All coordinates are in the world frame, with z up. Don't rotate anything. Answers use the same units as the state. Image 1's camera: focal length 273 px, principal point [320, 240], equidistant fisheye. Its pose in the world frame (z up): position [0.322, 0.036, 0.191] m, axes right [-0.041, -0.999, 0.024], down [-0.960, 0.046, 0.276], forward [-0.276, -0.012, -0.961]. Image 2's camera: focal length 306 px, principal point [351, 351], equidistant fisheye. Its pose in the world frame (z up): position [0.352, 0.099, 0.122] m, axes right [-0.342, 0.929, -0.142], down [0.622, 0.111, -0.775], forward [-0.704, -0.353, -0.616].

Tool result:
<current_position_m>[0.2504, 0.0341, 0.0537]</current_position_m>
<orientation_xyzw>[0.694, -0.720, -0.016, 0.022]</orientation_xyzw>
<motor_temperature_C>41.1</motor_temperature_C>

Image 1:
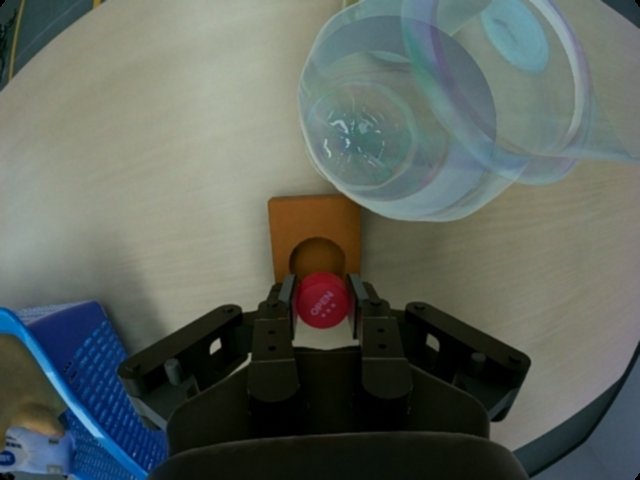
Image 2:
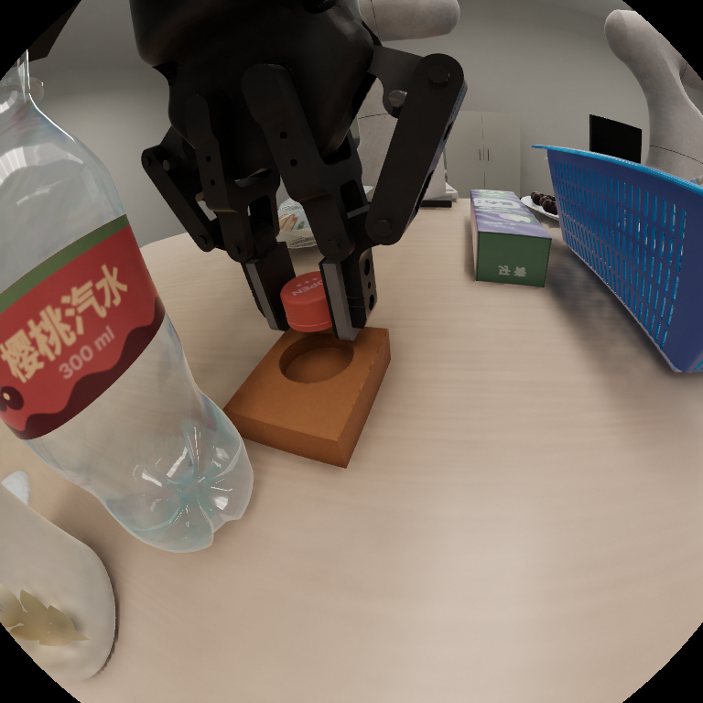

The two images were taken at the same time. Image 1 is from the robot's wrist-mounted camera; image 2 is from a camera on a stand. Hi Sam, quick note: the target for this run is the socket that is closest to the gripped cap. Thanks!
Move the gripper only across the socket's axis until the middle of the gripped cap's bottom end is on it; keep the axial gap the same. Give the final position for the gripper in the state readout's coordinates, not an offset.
[0.2637, 0.0360, 0.0537]

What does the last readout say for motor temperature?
41.1 C
